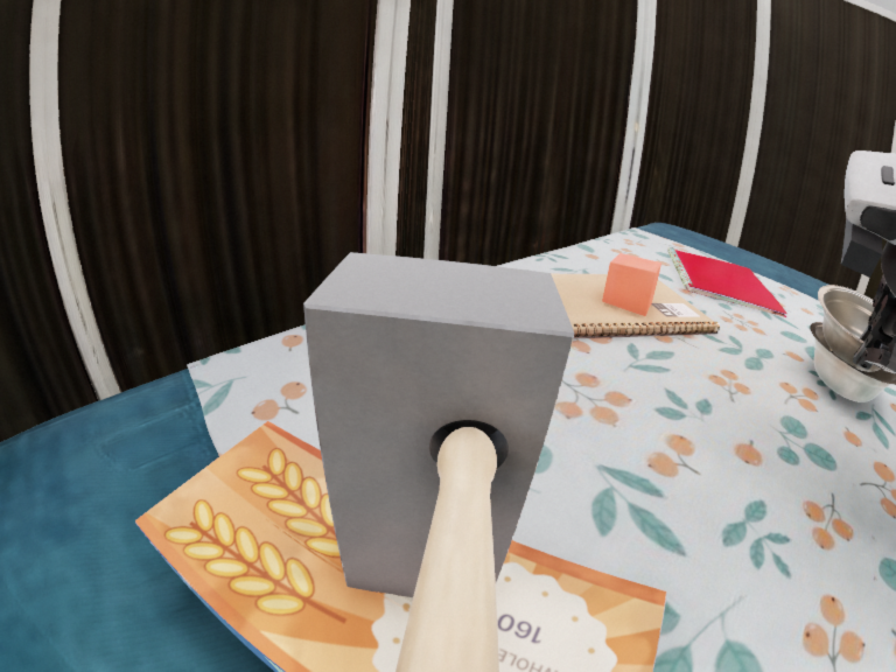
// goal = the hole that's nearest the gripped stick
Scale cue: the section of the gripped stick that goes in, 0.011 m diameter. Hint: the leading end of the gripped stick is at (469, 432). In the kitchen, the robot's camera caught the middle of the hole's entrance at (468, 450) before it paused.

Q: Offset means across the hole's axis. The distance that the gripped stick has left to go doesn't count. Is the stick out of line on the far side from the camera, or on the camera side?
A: On the camera side, 6 mm.
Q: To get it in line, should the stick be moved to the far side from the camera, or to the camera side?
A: To the far side from the camera, 6 mm.
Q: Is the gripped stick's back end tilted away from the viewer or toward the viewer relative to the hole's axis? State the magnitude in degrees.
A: Away, 7.5°
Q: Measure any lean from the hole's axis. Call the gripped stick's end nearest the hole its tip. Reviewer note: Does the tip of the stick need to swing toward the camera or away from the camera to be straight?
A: The tip needs to swing 7.5° away from the camera.
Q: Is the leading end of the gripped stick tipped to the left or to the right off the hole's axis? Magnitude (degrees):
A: Right, 0.8°
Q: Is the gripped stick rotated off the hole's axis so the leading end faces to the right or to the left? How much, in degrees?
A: Right, 0.8°
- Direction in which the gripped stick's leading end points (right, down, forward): [0.09, -0.59, 0.80]
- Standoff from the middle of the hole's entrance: 1 mm
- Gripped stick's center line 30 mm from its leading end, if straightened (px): (460, 564)
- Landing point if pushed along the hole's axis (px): (469, 429)
